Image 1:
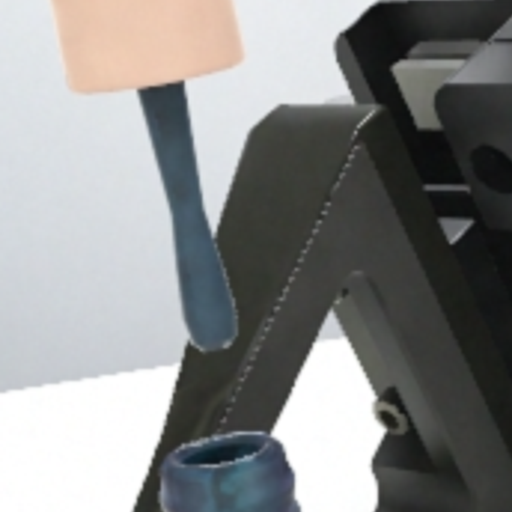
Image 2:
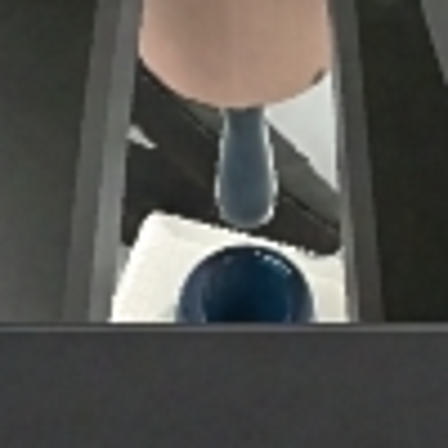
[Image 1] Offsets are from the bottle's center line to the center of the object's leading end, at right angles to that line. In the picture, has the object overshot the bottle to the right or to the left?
It has overshot to the right.

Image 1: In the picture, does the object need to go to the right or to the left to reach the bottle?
It needs to go to the left.

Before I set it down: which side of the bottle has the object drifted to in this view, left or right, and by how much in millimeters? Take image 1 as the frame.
Right, 1.4 millimeters

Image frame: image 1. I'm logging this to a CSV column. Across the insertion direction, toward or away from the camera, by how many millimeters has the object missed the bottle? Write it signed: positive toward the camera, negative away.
1.1
